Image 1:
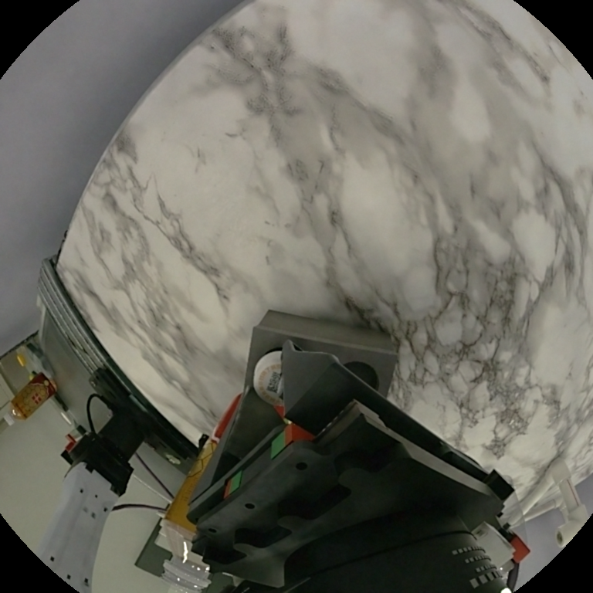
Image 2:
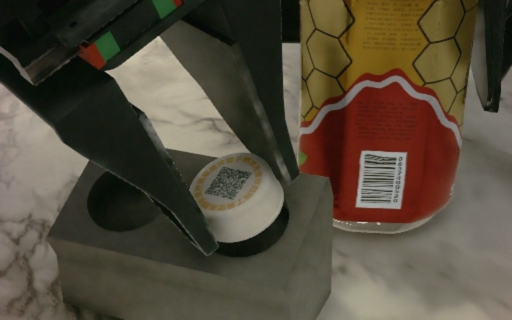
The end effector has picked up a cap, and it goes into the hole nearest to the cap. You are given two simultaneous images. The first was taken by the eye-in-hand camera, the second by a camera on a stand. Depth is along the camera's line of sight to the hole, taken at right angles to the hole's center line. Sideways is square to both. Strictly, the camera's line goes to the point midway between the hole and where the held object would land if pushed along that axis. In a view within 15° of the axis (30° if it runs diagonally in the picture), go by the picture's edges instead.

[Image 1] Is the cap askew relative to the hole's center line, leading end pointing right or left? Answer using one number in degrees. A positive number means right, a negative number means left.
-11
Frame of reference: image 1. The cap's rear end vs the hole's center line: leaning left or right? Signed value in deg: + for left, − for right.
-11
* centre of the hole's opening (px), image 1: [282, 371]
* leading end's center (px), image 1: [280, 375]
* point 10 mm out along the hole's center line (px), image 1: [279, 376]
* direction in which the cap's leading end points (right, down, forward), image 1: [-0.05, -0.10, 0.99]
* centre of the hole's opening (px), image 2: [244, 218]
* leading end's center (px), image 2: [241, 207]
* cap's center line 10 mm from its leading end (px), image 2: [230, 188]
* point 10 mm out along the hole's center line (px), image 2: [238, 201]
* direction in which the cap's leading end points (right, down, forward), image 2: [0.34, 0.68, 0.66]
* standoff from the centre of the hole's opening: 6 mm
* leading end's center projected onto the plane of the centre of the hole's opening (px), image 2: [244, 217]
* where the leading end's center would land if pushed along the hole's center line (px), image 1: [282, 372]
